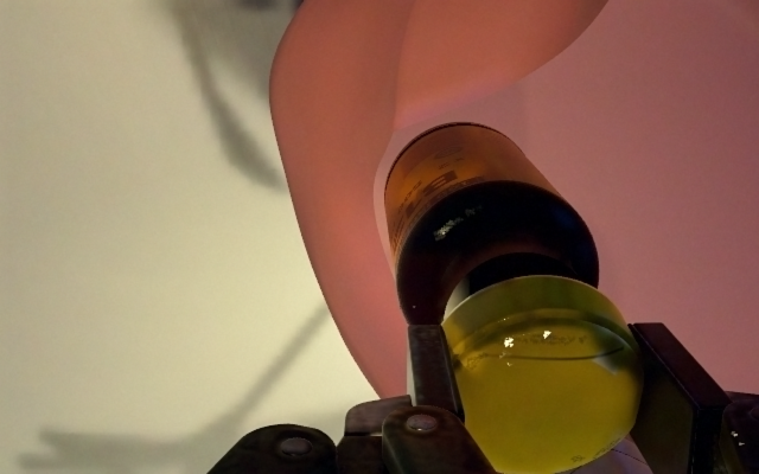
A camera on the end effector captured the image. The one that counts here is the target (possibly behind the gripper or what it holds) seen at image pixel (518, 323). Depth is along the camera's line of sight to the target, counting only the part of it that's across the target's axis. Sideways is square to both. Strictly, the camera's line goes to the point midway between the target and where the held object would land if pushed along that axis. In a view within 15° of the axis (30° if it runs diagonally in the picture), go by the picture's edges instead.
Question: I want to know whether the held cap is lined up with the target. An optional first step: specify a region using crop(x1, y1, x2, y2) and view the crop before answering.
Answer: crop(320, 170, 620, 470)
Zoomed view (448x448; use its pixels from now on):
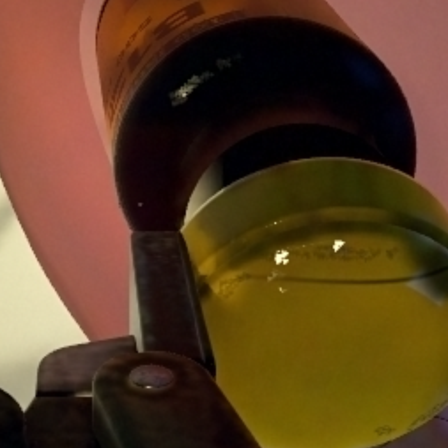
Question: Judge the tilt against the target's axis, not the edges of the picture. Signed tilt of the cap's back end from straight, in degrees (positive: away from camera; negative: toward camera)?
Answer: +14°
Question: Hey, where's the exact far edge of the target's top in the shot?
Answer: (337, 320)
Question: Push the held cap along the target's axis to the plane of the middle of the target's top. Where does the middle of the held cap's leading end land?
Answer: (298, 247)
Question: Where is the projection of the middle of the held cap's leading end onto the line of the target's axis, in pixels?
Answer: (308, 256)
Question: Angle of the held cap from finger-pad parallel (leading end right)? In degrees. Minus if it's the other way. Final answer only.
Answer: -1
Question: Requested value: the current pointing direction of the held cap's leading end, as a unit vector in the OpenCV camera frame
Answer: [-0.04, -0.55, 0.83]
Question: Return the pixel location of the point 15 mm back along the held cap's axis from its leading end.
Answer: (333, 356)
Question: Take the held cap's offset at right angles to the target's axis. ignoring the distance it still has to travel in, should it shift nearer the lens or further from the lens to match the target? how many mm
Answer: nearer the lens, 2.9 mm
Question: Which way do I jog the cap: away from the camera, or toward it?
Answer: toward
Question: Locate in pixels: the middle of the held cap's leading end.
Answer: (311, 276)
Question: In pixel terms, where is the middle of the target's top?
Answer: (295, 229)
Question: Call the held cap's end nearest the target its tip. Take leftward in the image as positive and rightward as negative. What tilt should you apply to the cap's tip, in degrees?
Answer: 6°
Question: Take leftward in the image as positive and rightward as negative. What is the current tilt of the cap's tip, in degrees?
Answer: -6°
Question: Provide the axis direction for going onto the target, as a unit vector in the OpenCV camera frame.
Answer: [-0.03, -0.31, 0.95]
